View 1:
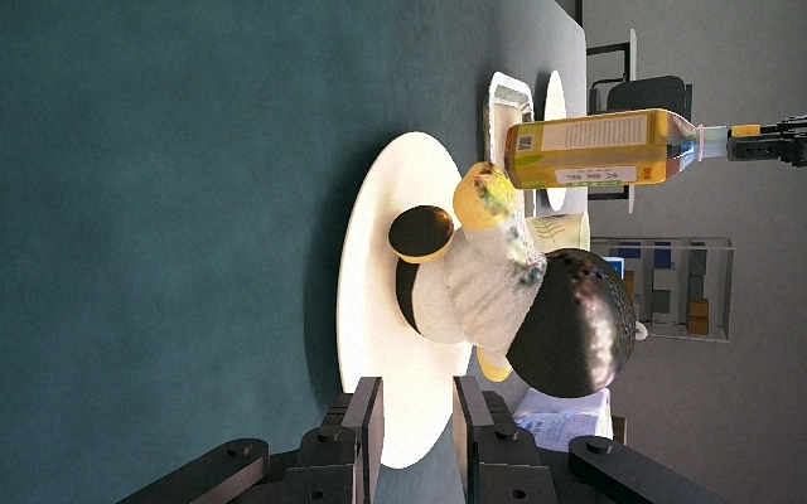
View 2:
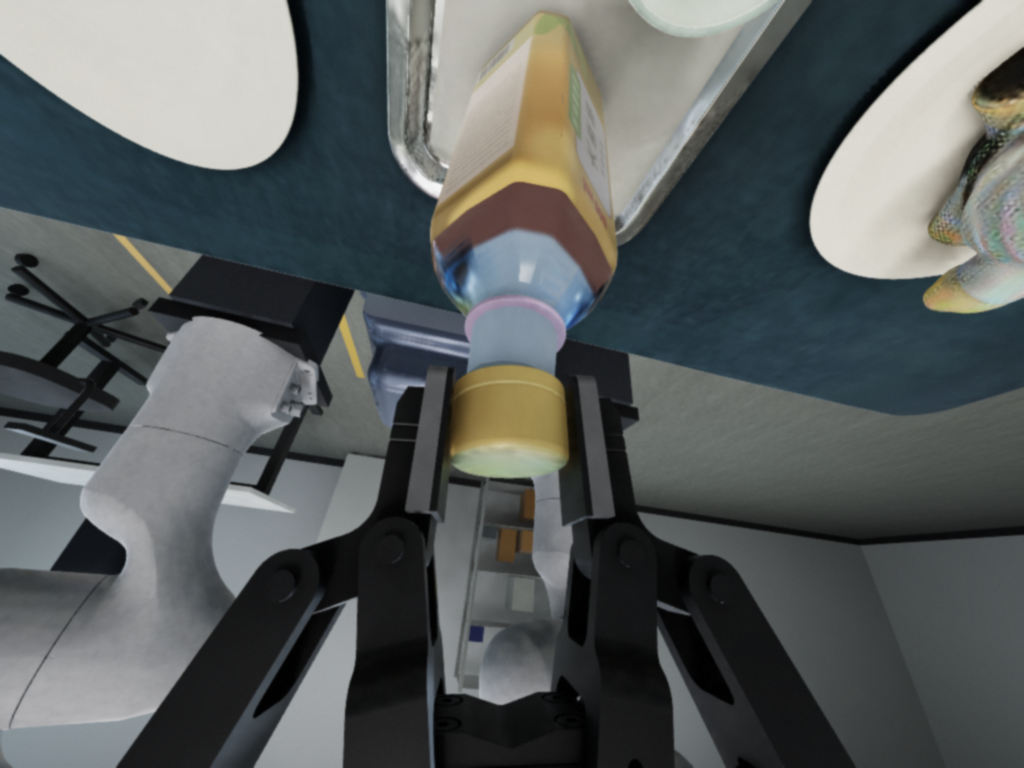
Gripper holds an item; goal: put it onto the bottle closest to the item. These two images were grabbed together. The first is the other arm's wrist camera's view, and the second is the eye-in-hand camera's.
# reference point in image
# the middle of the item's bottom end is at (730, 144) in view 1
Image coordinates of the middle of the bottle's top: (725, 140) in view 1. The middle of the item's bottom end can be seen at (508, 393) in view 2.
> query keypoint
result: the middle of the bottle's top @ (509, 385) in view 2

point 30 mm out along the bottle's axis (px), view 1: (764, 138)
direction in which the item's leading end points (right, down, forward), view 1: [-0.85, -0.04, 0.53]
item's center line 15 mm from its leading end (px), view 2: (508, 442)
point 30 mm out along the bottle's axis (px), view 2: (498, 483)
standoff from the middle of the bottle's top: 4.6 mm
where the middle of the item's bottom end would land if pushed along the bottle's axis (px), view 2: (510, 380)
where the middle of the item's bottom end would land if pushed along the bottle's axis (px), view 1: (724, 144)
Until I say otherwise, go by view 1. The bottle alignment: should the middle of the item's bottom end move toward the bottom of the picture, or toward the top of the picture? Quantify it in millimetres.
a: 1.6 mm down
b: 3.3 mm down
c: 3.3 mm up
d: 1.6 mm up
c
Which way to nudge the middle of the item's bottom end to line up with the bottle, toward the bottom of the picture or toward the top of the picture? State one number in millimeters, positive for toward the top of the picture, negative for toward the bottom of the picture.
3.3
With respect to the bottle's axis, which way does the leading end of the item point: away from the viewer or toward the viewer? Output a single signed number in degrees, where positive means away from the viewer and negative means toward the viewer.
6
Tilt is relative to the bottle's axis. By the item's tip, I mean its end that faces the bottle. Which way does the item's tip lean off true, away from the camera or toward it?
Away
